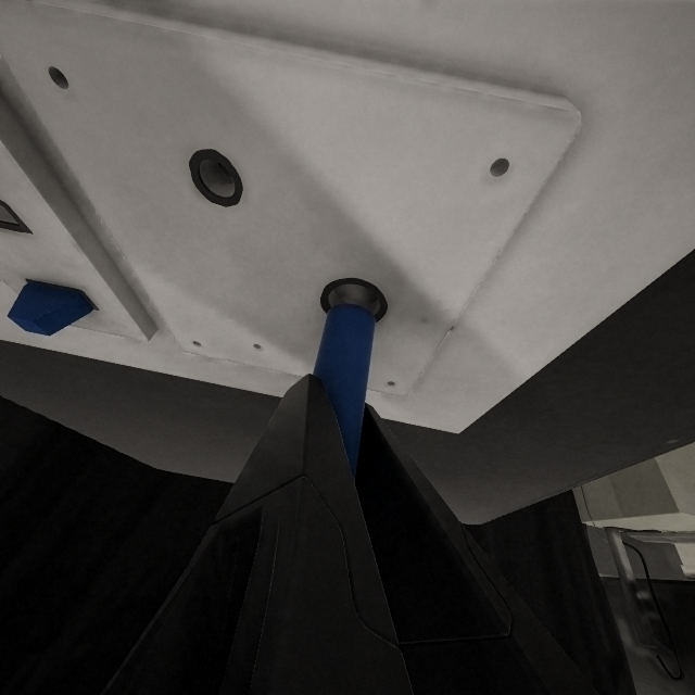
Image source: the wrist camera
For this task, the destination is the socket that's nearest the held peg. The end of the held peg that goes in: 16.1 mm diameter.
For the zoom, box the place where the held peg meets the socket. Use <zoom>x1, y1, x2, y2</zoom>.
<zoom>240, 260, 420, 440</zoom>
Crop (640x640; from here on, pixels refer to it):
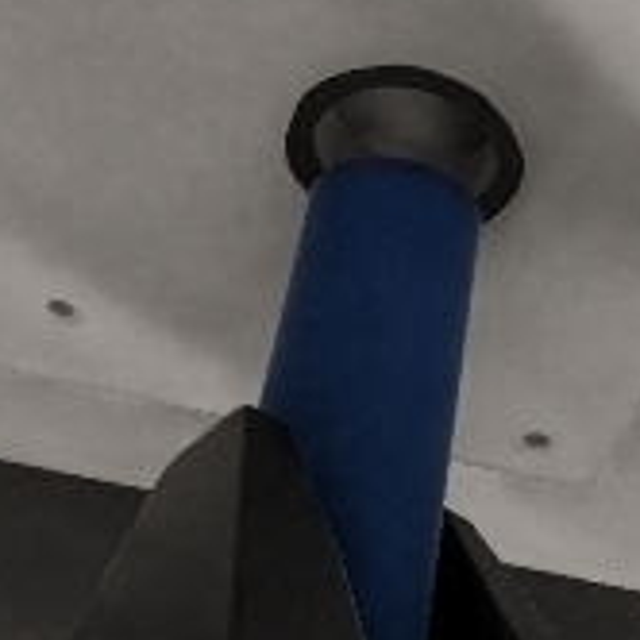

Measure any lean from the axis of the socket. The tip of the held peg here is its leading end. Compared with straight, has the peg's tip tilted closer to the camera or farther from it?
Closer to the camera.

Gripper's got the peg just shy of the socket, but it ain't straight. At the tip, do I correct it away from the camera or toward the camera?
Away

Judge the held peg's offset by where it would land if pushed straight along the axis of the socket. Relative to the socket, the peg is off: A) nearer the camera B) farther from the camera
B

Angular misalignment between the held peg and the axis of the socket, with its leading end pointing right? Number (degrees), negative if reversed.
-1
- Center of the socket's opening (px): (403, 159)
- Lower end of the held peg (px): (395, 207)
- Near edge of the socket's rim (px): (418, 89)
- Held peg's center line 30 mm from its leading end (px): (337, 518)
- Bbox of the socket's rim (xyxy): [312, 86, 496, 222]
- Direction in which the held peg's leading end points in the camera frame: [0.16, -0.85, 0.50]
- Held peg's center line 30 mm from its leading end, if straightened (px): (331, 501)
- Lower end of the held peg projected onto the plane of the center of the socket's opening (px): (402, 177)
